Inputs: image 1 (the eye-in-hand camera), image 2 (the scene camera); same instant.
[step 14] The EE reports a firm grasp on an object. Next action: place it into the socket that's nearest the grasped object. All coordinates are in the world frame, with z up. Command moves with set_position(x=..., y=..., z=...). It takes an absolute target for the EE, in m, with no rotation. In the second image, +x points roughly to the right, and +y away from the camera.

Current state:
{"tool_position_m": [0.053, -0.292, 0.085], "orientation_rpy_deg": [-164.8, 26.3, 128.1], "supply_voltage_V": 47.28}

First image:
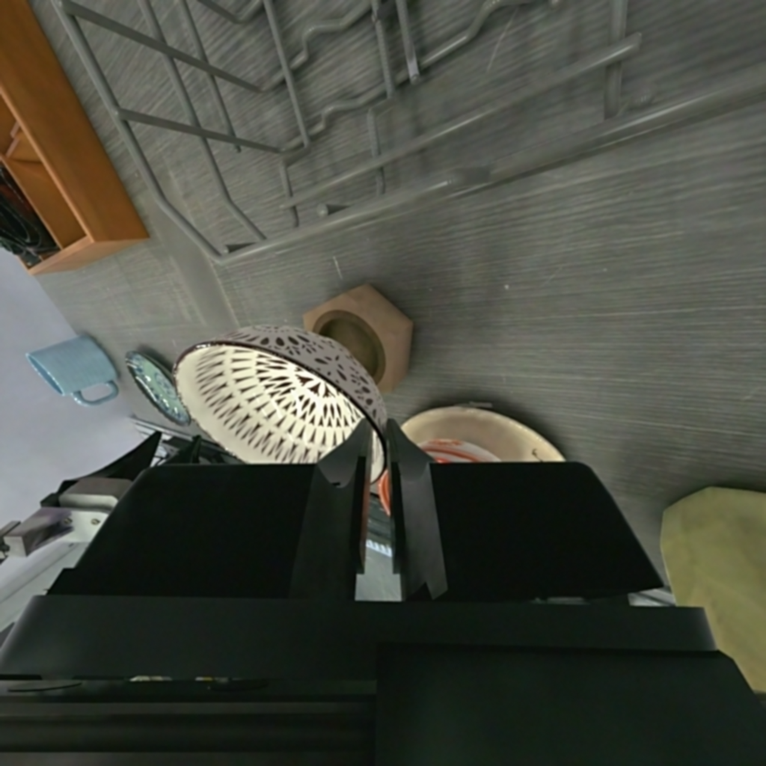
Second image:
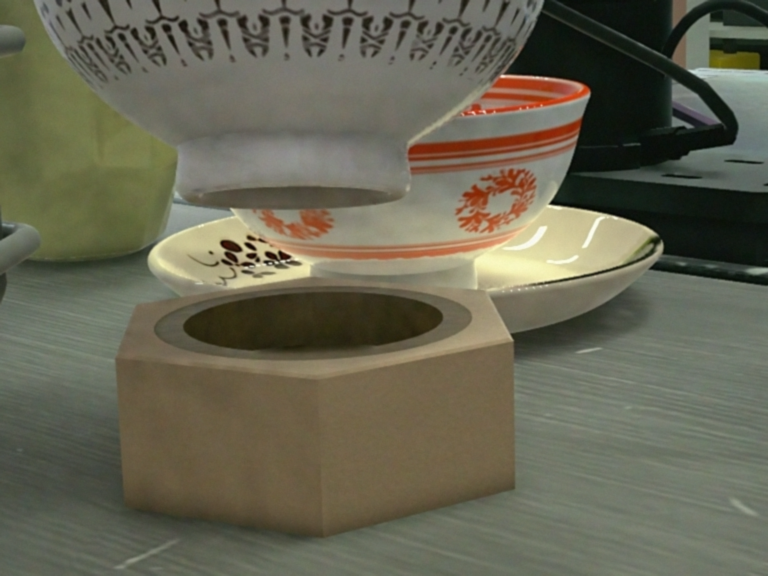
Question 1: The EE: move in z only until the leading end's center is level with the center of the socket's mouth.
set_position(x=0.053, y=-0.292, z=0.059)
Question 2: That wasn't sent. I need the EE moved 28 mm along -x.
set_position(x=0.025, y=-0.292, z=0.085)
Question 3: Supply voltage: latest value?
47.28 V
